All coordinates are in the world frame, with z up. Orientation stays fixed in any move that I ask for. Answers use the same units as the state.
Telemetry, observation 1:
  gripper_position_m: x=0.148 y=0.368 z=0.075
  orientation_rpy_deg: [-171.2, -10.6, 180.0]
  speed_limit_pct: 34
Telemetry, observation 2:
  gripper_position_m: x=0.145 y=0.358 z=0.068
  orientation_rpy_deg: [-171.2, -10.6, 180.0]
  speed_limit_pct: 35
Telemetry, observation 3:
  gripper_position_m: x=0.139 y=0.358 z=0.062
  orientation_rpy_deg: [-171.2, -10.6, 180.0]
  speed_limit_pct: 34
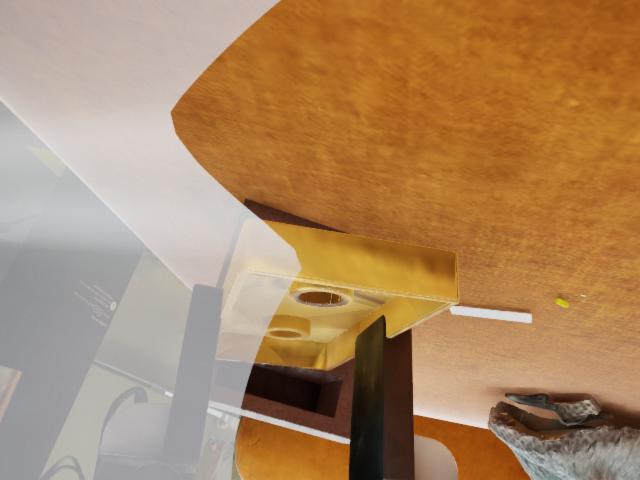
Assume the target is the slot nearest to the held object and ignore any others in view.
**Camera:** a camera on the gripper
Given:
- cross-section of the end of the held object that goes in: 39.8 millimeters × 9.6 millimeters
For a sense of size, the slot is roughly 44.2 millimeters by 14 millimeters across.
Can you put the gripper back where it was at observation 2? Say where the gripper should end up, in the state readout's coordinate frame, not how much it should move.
x=0.145 y=0.358 z=0.068

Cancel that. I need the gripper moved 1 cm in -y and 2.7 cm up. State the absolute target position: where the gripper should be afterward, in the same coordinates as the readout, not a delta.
x=0.139 y=0.348 z=0.089
